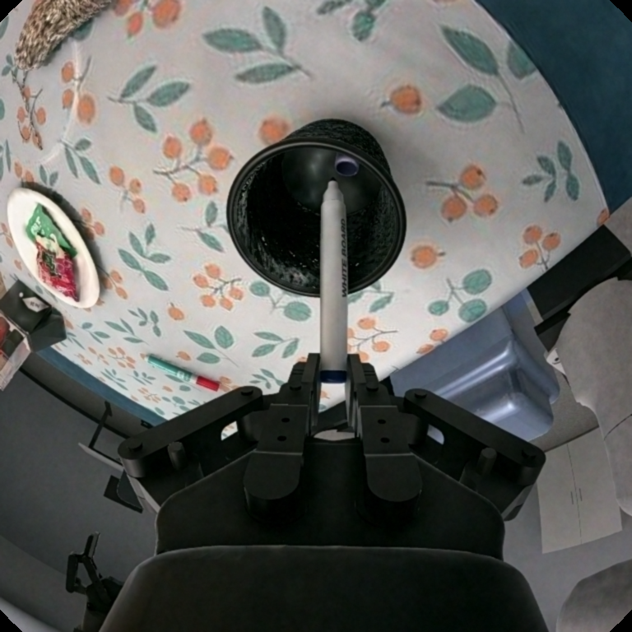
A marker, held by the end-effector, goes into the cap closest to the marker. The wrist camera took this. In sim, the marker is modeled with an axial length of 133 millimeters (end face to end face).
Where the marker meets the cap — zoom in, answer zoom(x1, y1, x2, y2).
zoom(270, 150, 370, 250)
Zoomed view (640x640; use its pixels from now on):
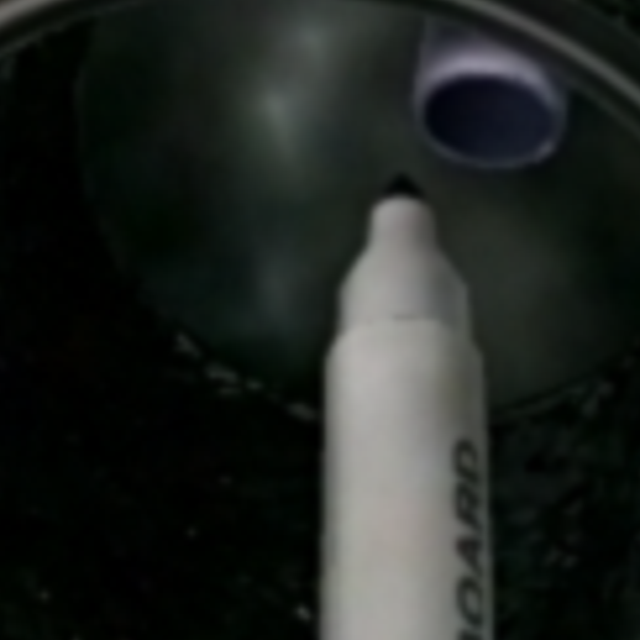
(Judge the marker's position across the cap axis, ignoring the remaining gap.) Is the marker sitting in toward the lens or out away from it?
out
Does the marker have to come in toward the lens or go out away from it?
in
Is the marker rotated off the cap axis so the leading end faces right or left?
left
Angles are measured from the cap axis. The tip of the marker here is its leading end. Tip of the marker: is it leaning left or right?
Left.
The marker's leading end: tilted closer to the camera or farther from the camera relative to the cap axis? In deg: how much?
farther, 5 degrees
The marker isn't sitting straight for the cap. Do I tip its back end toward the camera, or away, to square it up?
Away
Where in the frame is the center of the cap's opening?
[487, 120]
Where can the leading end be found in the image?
[401, 178]
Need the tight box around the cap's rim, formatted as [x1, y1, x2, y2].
[423, 77, 553, 161]
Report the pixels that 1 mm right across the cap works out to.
9.7
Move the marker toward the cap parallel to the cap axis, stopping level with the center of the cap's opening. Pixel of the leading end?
[405, 156]
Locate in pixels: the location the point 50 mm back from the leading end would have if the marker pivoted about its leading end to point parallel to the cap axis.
[335, 584]
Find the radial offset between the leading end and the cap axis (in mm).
11.4 mm
